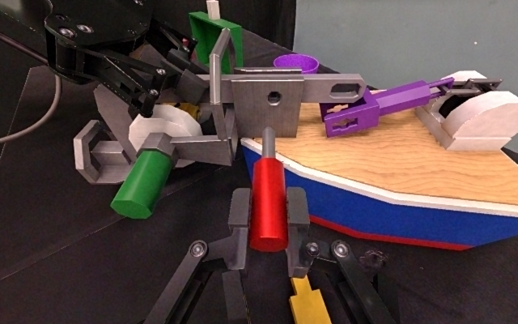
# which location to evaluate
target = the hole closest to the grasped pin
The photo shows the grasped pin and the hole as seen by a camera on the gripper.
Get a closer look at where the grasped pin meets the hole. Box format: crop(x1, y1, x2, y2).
crop(230, 70, 330, 170)
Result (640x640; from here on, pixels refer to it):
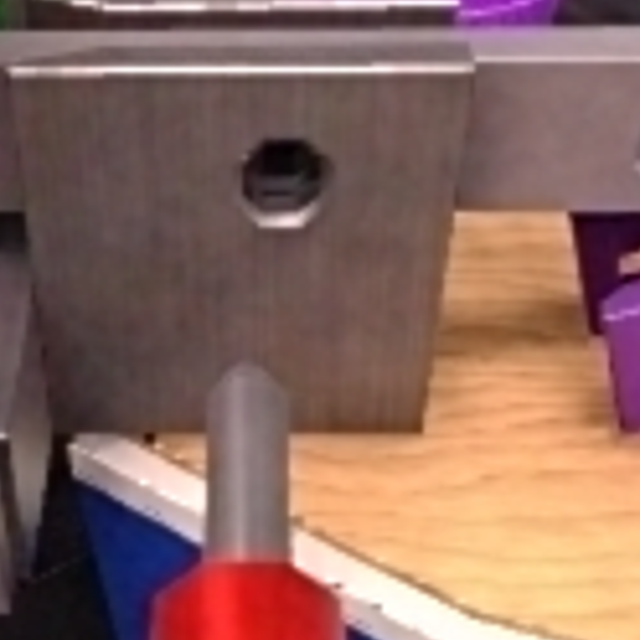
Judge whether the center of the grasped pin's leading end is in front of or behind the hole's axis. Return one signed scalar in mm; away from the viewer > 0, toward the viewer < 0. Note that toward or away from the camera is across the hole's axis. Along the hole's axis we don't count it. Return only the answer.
7
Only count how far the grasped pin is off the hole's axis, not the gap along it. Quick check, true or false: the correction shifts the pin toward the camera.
True
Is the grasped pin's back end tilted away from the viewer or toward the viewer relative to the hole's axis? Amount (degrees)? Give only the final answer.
away, 1°
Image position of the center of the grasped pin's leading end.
[246, 378]
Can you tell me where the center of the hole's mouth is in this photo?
[283, 182]
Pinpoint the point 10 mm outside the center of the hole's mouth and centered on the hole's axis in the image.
[285, 231]
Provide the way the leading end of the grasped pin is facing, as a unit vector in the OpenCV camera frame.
[0.03, -0.74, 0.67]
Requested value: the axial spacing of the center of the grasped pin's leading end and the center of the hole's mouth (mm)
26 mm
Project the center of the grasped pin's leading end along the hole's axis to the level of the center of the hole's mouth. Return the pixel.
[246, 239]
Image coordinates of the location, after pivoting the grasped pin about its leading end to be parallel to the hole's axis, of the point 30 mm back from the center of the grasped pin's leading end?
[247, 590]
